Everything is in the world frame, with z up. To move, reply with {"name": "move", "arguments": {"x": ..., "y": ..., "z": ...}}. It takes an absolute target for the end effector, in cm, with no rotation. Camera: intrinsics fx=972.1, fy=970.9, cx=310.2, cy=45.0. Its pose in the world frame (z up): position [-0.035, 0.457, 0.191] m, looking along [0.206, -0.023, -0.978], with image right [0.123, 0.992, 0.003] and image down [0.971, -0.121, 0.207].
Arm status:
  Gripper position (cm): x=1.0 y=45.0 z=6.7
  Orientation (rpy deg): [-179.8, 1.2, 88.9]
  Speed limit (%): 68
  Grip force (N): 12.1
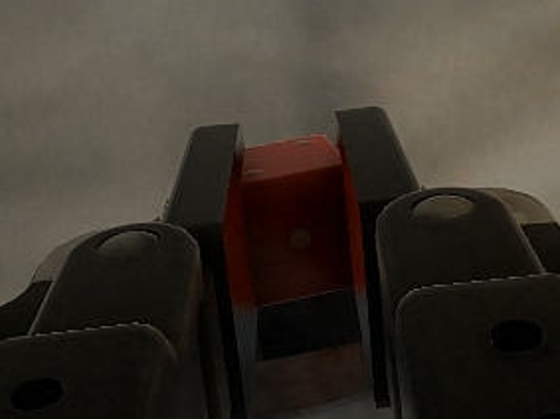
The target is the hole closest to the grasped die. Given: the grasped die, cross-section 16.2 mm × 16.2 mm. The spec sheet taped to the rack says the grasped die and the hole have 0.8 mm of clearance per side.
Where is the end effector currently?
x=1.0 y=45.0 z=6.7

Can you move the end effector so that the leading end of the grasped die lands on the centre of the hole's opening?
{"name": "move", "arguments": {"x": 1.6, "y": 45.1, "z": 6.7}}
